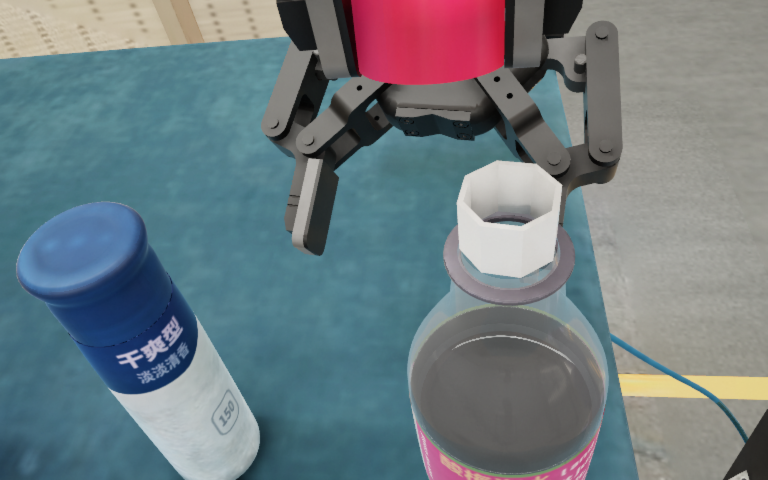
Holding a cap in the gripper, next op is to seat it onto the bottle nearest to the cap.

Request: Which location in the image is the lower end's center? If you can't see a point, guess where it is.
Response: (432, 61)
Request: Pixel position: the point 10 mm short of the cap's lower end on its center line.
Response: (429, 9)
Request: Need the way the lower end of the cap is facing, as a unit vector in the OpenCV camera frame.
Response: [0.09, 0.85, 0.51]
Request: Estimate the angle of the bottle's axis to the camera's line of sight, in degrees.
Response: 47°
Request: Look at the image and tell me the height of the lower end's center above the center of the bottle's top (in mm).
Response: 33.2 mm
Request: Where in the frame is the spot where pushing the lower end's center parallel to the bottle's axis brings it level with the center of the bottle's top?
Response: (441, 184)
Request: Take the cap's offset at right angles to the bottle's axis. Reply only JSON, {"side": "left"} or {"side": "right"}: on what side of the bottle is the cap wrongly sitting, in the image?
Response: {"side": "left"}
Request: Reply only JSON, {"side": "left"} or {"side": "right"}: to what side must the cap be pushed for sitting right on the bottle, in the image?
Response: {"side": "right"}
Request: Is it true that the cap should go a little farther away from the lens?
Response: No
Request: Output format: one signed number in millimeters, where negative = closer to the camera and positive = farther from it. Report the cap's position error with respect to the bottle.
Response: 4.2
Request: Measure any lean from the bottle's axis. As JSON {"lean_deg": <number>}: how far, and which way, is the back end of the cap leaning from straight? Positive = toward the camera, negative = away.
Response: {"lean_deg": -15}
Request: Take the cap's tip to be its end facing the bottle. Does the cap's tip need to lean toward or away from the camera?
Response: It needs to lean away from the camera.
